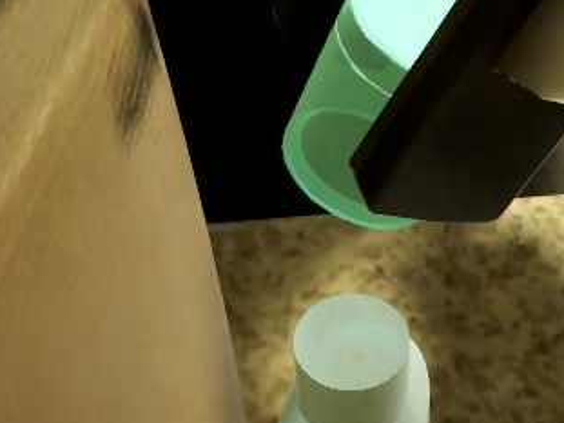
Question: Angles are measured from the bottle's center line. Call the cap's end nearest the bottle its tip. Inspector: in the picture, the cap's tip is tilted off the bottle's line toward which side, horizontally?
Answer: Left

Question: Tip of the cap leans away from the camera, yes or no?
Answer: No

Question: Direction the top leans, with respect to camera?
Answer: Away from the camera.

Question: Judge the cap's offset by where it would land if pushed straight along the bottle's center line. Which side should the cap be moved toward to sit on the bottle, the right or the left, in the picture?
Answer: left

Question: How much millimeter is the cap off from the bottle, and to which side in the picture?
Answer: 1 mm to the right

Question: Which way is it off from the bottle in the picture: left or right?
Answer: Right

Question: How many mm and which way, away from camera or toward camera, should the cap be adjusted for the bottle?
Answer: 4 mm toward the camera.

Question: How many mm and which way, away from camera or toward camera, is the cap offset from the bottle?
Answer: 4 mm away from the camera.

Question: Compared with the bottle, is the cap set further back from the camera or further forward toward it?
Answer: Further back
